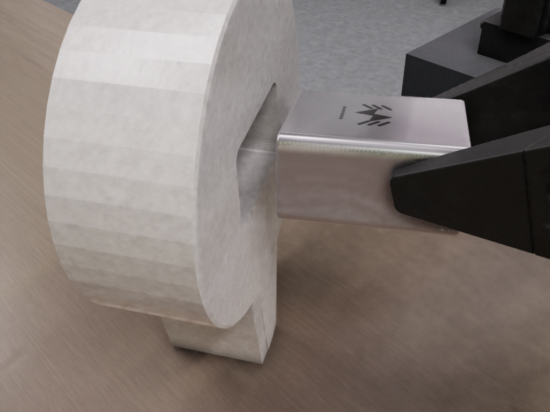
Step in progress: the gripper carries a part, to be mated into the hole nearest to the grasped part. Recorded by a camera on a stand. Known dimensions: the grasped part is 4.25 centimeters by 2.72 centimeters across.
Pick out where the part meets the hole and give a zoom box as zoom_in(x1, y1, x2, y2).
zoom_in(180, 20, 460, 300)
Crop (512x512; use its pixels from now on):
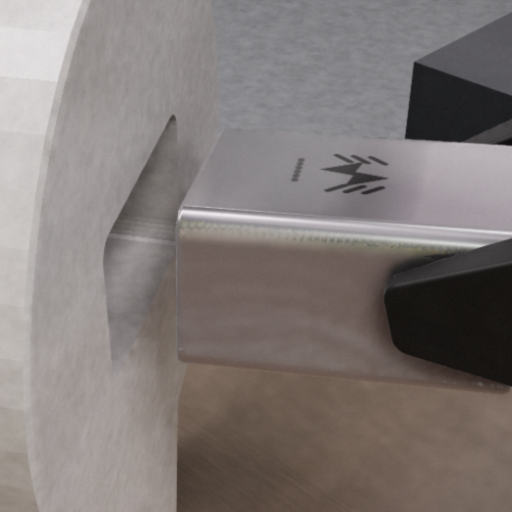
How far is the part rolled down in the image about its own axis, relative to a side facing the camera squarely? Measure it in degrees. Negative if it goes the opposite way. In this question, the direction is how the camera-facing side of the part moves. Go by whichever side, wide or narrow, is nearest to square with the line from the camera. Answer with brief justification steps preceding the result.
Across its leading end, its midline runs from [199, 309] to [200, 163]
Square to the camera, that would run from [193, 318] to [206, 158]
So it's rolled about 25° down in the image
Answer: 25
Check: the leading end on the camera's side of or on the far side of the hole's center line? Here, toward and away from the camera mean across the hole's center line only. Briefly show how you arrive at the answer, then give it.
Leading end at [199, 239], hole at [146, 242]
Gap along the axis ≈ 10.0 mm
Pushed straight in, it lands at [143, 231]
Its miss has a component of 4.0 px towards the camera
Scale that way ≈ 1.46 px/mm
Offset = 4.0 / 1.46 = 2.7 mm
Answer: Camera's side
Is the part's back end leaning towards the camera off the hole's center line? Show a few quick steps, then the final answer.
If it were straight, the part would be seen about 78° from end-on
It's seen about 80° from end-on
Its back end leans 80 - 78 = 2° away from the camera, so its leading end points towards the camera
Answer: No
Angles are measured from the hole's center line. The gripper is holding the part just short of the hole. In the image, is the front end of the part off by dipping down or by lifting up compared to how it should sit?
down
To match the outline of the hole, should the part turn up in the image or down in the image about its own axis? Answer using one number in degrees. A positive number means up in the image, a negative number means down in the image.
-11
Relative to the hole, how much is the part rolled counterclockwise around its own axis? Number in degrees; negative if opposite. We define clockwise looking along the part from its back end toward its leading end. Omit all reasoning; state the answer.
-11
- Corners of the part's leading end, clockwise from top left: [222, 122], [220, 259], [174, 370], [172, 213]
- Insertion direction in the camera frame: [-0.97, -0.14, 0.21]
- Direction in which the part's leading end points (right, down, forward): [-0.98, -0.10, 0.19]
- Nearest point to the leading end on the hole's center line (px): [201, 249]
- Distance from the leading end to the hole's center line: 3.2 mm
